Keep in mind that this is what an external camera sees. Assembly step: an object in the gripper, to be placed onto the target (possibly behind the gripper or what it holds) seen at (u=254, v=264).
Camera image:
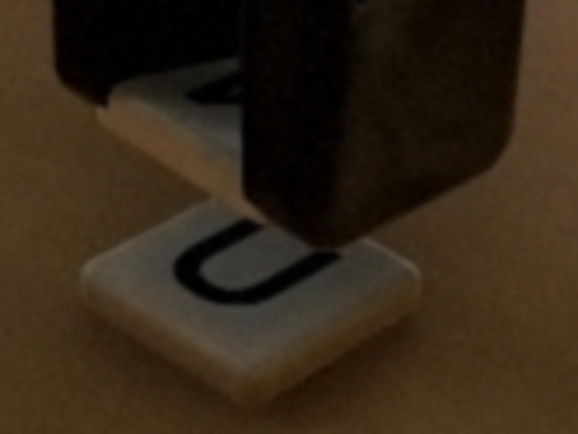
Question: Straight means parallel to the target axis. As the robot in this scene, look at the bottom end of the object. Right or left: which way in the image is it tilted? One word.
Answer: left

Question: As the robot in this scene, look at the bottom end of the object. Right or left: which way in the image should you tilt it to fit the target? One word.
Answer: right

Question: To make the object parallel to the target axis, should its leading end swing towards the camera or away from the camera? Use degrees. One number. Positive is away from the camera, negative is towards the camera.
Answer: 7

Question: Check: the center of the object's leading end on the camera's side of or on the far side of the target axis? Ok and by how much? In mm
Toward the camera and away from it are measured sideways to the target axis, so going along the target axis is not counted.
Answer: far side, 3.5 mm

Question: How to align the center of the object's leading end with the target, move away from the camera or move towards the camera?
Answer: towards

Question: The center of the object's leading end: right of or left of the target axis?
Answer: right

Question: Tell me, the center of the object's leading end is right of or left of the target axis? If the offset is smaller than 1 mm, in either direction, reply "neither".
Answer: neither
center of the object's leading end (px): (267, 153)
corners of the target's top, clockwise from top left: (71, 262), (256, 169), (430, 266), (252, 374)
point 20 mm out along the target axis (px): (260, 38)
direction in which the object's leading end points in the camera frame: [-0.27, 0.88, 0.39]

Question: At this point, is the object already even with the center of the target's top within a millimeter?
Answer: no
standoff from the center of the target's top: 8.0 mm
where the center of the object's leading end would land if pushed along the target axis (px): (265, 238)
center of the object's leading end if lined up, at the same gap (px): (256, 178)
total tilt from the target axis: 11 degrees
